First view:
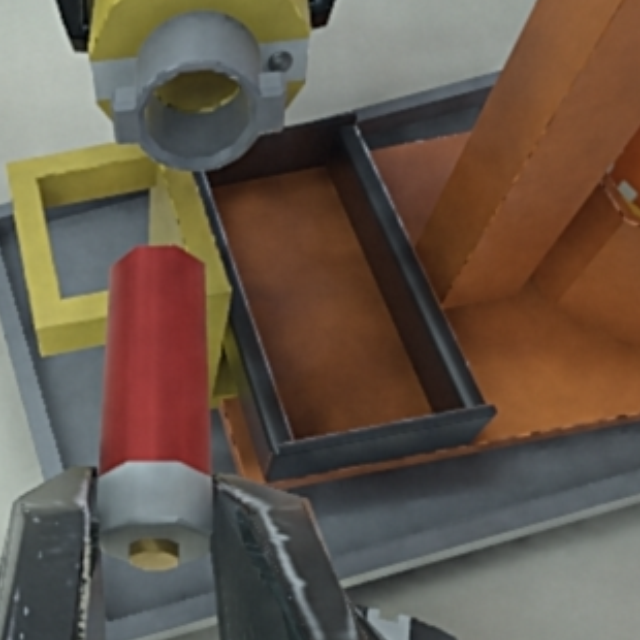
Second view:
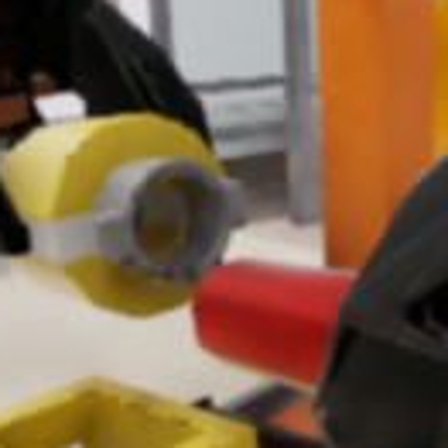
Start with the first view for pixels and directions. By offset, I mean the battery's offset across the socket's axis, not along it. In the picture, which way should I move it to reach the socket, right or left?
right
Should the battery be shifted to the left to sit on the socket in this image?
No
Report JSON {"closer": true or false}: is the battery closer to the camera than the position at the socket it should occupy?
{"closer": false}
